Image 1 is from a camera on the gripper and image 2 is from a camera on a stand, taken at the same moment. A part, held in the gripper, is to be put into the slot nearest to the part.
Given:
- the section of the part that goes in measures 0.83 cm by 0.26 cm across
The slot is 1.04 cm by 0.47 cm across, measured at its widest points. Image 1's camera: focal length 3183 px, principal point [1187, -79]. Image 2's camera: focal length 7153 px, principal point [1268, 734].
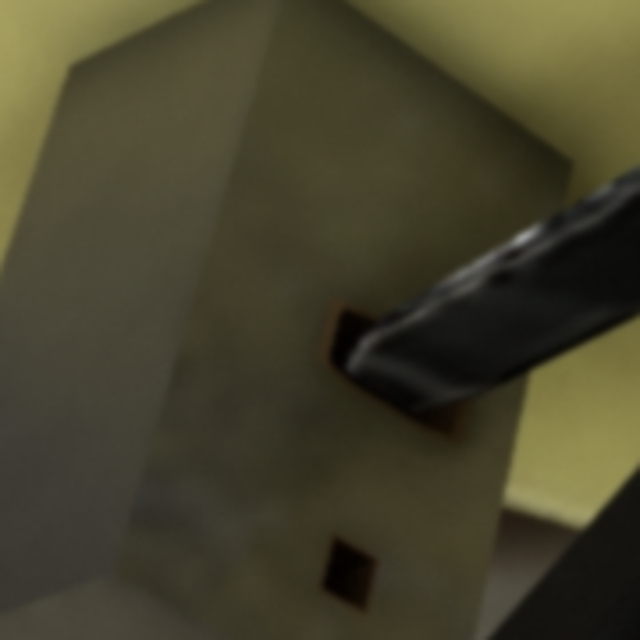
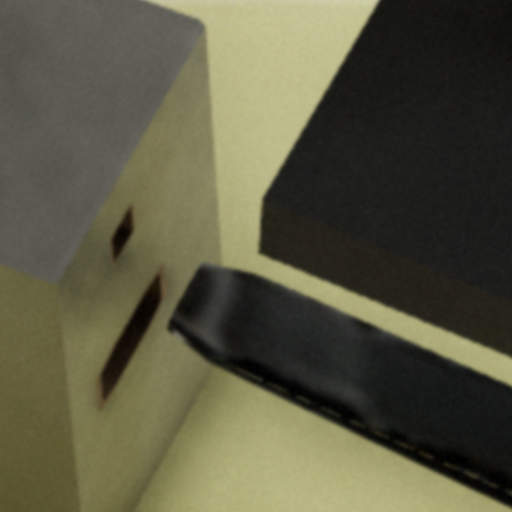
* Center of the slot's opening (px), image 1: [397, 372]
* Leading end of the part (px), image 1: [384, 382]
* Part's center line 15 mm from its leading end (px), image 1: [570, 281]
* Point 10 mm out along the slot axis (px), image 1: [513, 327]
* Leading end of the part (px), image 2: [184, 295]
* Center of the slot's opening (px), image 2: [131, 337]
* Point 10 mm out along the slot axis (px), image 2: [251, 381]
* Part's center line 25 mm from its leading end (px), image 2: [482, 432]
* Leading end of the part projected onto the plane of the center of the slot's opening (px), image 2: [147, 282]
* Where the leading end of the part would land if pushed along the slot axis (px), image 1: [348, 396]
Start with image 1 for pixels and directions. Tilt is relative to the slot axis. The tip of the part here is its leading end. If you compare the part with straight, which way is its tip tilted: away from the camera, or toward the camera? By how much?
Toward the camera, 6 degrees
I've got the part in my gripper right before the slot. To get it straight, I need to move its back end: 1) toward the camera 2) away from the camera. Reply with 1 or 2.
1
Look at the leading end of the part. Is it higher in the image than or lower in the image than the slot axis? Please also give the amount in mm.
0 mm
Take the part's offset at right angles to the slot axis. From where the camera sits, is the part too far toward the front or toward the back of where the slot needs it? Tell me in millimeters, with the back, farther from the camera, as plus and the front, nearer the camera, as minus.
-5 mm
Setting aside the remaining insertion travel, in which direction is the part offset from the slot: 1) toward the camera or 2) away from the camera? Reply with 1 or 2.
1
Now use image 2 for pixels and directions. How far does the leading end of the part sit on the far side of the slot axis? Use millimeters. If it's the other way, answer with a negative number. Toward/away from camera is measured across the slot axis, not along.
-1
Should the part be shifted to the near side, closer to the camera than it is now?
No
